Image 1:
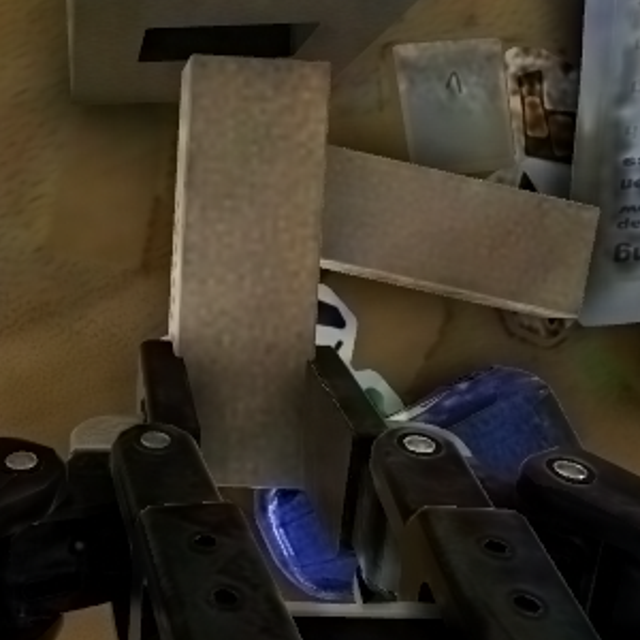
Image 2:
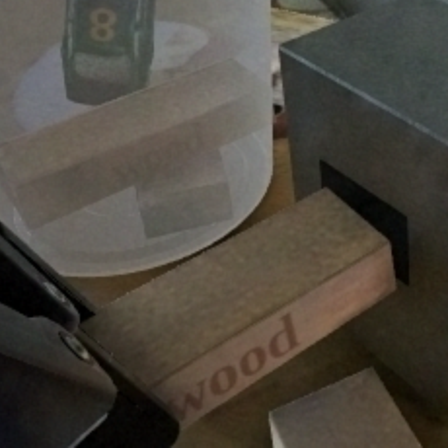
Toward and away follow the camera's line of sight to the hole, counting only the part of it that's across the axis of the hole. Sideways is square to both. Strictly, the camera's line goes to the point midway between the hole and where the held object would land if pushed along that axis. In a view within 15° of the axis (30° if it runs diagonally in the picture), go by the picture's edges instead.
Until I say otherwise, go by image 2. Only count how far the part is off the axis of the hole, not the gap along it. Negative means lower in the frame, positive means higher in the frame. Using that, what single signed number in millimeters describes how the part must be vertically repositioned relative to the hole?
+2.7 mm
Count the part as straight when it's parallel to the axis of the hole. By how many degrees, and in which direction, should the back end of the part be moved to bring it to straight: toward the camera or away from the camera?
7°, toward the camera
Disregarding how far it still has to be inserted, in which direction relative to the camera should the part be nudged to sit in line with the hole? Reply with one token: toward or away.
away
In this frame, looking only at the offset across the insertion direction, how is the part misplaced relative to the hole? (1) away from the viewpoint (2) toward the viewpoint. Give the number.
2
